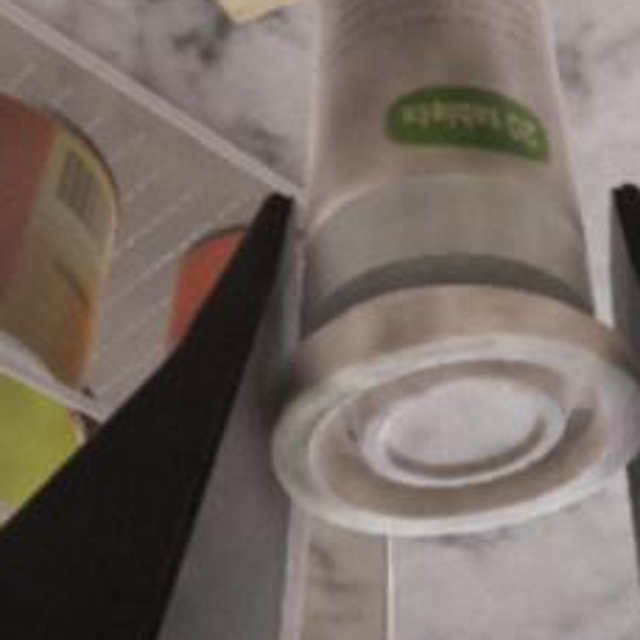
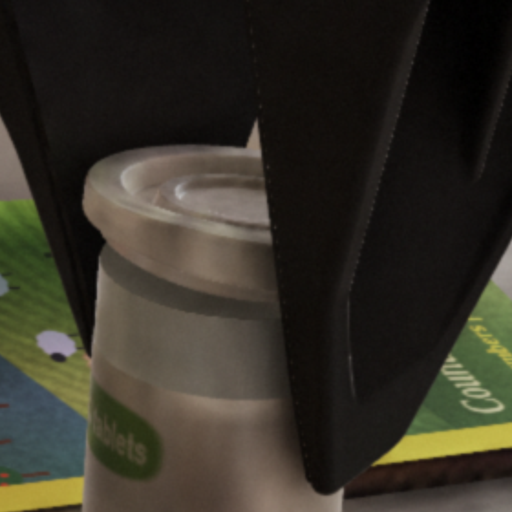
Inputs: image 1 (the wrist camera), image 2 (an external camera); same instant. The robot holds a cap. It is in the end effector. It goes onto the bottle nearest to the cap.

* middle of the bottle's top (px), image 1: (449, 353)
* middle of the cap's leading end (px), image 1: (456, 377)
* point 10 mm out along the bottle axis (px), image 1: (454, 453)
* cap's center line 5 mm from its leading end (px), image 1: (457, 427)
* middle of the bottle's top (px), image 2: (231, 264)
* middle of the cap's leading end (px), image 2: (243, 248)
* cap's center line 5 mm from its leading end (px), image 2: (249, 205)
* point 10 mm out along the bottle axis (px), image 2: (239, 176)
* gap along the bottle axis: 1.1 mm
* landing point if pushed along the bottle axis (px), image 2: (242, 257)
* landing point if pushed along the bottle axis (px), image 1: (456, 367)
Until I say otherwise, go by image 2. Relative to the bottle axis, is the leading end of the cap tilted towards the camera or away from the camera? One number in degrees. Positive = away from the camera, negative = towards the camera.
-1
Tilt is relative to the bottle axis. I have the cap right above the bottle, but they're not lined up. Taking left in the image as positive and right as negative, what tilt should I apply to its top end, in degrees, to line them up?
3°
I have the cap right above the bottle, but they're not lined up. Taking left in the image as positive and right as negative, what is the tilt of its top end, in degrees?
-3°
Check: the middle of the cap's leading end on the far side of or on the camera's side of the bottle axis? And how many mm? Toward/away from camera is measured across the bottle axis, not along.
far side, 1.9 mm
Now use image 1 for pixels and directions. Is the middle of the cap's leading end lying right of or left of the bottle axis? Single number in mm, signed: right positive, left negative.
0.6
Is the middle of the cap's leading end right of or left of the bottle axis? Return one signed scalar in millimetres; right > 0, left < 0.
0.6
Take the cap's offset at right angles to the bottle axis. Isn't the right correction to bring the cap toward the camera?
Yes
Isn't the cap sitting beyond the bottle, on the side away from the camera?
Yes
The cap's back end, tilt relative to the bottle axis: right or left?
left
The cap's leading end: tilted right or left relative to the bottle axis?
right
